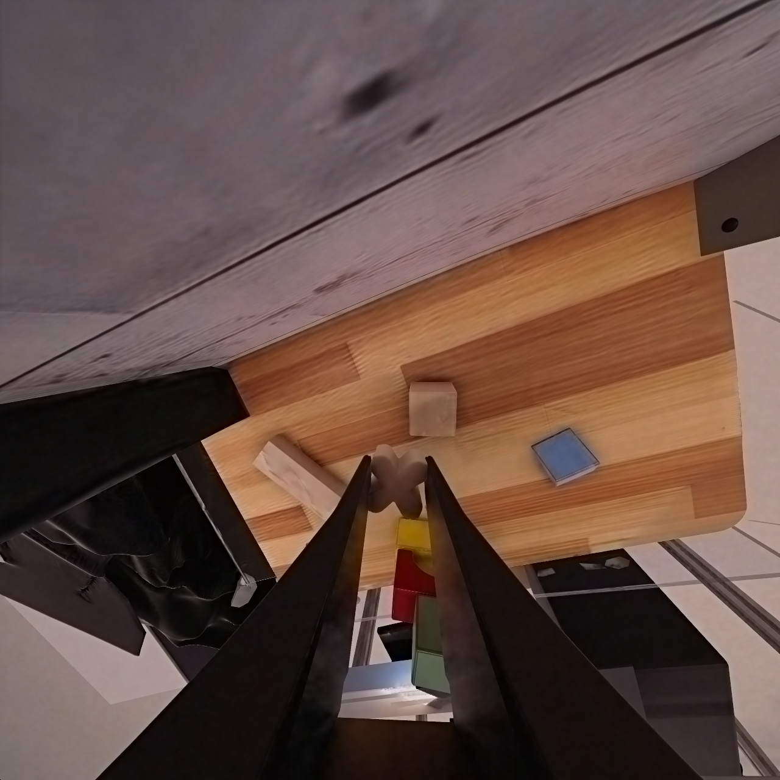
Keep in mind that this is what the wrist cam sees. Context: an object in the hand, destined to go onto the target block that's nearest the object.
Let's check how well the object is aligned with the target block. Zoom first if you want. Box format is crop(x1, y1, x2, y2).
crop(300, 330, 490, 520)
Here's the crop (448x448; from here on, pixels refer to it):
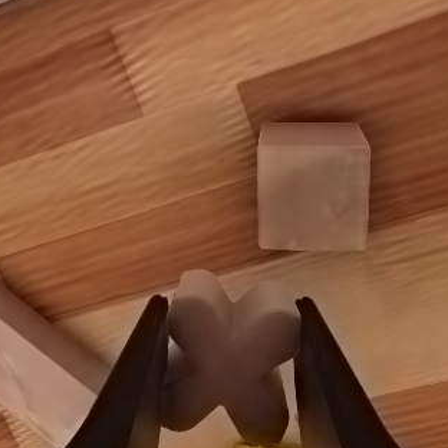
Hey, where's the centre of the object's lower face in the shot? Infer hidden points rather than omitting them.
[228, 329]
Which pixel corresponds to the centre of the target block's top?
[313, 200]
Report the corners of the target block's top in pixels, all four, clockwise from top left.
[257, 145], [371, 146], [367, 254], [258, 251]
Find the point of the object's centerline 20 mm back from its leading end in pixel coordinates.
[227, 363]
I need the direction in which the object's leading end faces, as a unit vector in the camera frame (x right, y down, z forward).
[0.04, 0.01, 1.00]
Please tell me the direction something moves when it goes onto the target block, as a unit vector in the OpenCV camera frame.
[0.12, -0.25, 0.96]
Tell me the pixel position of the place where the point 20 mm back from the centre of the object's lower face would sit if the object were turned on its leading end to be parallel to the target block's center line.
[218, 388]
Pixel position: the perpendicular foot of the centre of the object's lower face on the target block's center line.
[320, 257]
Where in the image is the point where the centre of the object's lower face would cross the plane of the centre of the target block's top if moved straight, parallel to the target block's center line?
[240, 260]
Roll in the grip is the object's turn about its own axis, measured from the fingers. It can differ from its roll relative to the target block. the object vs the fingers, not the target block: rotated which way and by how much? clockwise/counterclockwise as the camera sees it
clockwise, 8°
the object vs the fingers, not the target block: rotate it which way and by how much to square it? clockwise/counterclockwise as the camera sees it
counterclockwise, 8°
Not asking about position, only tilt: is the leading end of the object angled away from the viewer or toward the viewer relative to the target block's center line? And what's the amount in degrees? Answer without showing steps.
away, 15°
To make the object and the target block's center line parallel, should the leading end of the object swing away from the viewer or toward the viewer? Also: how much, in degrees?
toward, 15°
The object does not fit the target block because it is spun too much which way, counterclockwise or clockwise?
clockwise
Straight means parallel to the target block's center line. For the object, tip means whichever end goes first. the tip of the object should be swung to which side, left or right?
right
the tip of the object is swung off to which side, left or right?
left
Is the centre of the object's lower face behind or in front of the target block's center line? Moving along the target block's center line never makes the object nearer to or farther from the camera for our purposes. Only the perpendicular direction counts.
behind
